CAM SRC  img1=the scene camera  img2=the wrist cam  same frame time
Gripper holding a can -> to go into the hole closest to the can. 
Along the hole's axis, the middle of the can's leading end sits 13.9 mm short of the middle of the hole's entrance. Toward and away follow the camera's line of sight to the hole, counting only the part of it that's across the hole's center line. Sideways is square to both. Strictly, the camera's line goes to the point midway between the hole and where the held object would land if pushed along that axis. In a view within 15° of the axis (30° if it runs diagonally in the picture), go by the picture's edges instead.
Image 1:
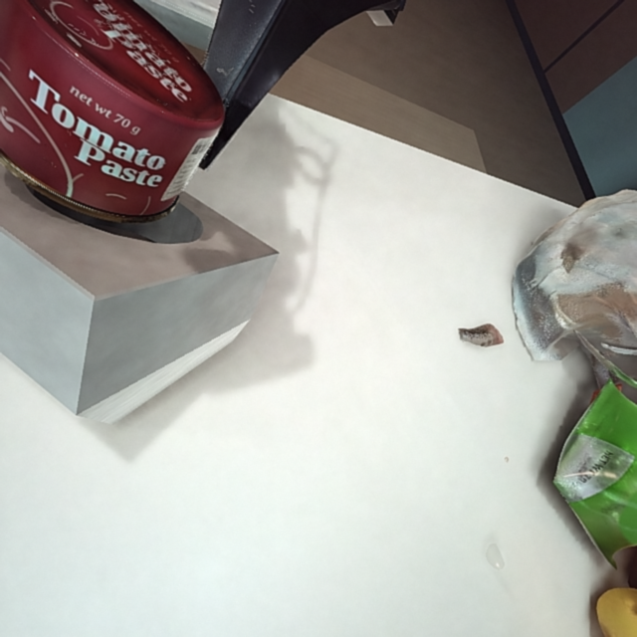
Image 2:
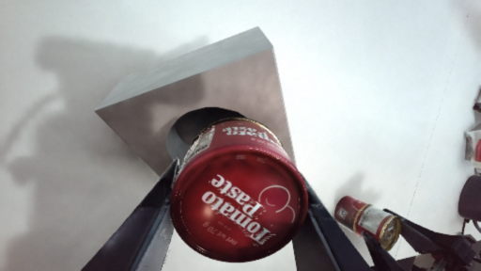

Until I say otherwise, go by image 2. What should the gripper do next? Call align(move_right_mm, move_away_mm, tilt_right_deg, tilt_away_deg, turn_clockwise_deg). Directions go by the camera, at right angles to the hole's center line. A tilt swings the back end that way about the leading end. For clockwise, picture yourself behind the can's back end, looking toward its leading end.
align(-11.5, -0.8, 2, 23, 0)
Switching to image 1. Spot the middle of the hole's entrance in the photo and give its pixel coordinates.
(125, 203)
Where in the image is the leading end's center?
(93, 156)
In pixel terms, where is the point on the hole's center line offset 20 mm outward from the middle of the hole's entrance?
(135, 149)
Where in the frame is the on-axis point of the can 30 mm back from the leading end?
(126, 72)
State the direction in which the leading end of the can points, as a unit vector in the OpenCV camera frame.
[-0.68, 0.49, 0.55]
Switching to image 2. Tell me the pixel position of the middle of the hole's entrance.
(215, 147)
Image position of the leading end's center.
(236, 165)
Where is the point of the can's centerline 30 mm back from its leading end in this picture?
(239, 197)
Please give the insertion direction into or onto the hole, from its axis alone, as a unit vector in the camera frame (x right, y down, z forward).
[-0.09, -0.64, 0.76]
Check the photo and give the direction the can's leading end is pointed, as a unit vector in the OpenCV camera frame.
[-0.05, -0.30, 0.95]
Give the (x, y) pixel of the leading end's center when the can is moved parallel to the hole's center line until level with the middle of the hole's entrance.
(234, 147)
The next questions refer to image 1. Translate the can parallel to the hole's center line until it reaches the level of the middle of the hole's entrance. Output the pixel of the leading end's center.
(88, 196)
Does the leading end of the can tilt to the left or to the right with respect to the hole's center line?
Left
